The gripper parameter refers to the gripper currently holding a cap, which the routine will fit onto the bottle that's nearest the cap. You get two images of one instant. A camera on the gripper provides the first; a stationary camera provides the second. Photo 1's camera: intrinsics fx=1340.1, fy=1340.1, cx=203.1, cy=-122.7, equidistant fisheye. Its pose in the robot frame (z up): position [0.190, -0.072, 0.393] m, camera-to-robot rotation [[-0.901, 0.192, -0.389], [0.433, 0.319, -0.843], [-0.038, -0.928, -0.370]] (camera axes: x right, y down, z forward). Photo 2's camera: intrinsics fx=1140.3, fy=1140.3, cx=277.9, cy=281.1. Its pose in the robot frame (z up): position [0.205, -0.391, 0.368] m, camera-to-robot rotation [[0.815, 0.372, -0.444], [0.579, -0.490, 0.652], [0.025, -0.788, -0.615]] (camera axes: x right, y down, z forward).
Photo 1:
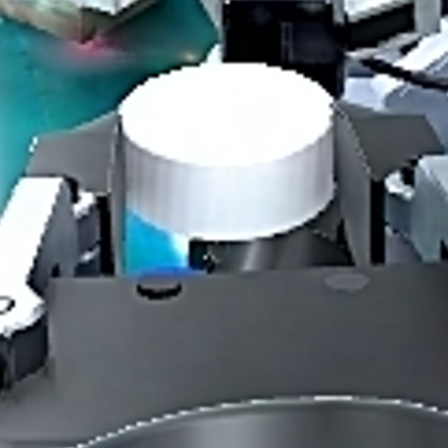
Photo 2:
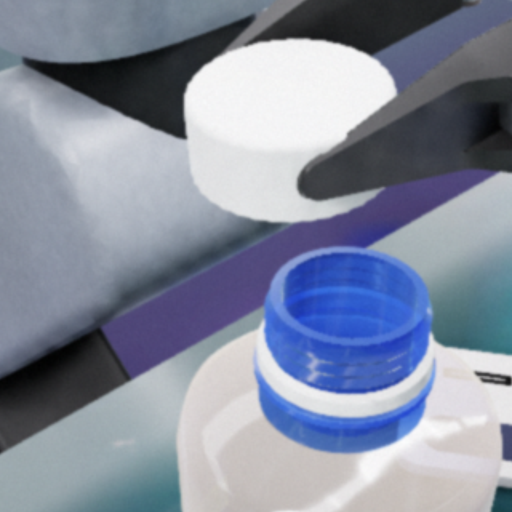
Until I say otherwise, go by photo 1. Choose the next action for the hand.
Swing the cap's rear end 5 degrees nearer to the camera, pivoting on its bottom. Shift the cap 12 mm to the left and 6 mm nearer to the camera. Then slide it straight on.
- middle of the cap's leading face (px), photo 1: x=228, y=184
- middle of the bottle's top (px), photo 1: x=168, y=317
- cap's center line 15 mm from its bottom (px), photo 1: x=226, y=107
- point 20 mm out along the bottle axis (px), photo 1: x=162, y=229
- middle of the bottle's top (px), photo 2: x=349, y=293
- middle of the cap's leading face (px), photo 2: x=293, y=161
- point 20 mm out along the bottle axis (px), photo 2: x=356, y=205
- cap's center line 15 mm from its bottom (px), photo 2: x=289, y=88
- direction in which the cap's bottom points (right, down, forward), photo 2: [0.05, 0.76, 0.64]
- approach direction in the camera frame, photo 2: [-0.02, 0.79, 0.61]
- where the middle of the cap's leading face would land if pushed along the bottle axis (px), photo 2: x=288, y=269
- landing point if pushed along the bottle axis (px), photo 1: x=232, y=292
